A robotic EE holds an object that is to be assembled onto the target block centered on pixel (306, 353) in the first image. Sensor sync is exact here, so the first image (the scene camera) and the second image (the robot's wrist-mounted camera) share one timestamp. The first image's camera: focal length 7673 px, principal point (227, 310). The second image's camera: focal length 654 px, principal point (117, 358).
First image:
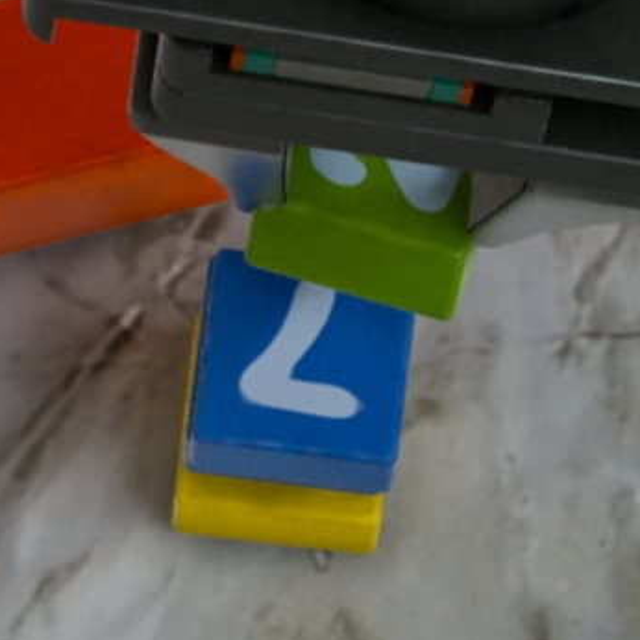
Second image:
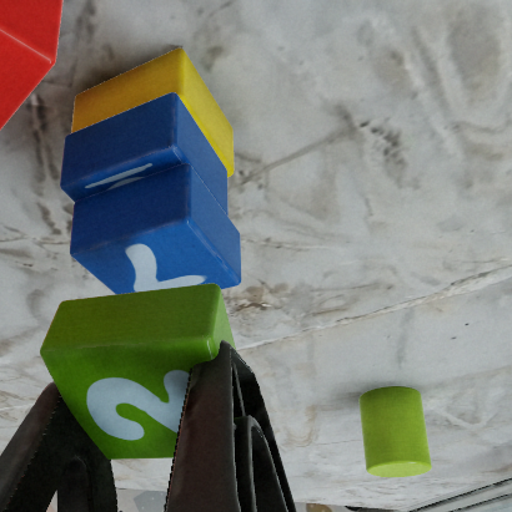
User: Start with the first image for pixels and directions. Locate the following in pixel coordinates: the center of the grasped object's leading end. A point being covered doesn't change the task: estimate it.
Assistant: (373, 222)

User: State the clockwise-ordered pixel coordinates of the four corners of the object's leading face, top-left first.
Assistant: (298, 119), (503, 179), (450, 328), (240, 267)

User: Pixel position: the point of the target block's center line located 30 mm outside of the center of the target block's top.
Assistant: (317, 279)

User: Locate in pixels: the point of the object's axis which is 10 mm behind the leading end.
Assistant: (383, 171)

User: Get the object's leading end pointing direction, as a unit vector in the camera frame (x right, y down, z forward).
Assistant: [-0.12, 0.66, 0.74]

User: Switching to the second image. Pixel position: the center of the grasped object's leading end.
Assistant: (157, 350)

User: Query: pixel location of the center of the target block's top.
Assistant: (157, 271)

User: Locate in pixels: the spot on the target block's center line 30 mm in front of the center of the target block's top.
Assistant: (154, 403)

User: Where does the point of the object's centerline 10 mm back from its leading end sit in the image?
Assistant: (148, 390)

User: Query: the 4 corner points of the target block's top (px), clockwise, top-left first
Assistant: (66, 256), (187, 218), (244, 286), (134, 313)

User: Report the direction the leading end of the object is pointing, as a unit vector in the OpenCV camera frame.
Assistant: [0.21, -0.69, 0.69]

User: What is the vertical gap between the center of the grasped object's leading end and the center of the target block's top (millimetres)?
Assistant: 24 mm

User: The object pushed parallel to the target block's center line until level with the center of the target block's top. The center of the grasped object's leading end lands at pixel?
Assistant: (160, 237)

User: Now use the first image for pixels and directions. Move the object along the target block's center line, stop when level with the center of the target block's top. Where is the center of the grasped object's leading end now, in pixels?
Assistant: (363, 283)

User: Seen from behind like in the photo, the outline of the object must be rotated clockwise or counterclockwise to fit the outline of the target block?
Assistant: counterclockwise

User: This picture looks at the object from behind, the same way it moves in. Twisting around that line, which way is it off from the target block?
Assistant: Clockwise.

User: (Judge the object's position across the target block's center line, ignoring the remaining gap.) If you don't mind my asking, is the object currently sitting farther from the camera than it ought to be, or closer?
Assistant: farther

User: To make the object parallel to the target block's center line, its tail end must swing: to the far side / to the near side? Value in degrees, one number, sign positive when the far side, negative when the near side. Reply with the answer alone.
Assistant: -23

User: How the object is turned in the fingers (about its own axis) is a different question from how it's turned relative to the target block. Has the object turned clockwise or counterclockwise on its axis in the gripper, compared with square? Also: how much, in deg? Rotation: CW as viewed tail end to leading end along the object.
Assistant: Clockwise, 11°
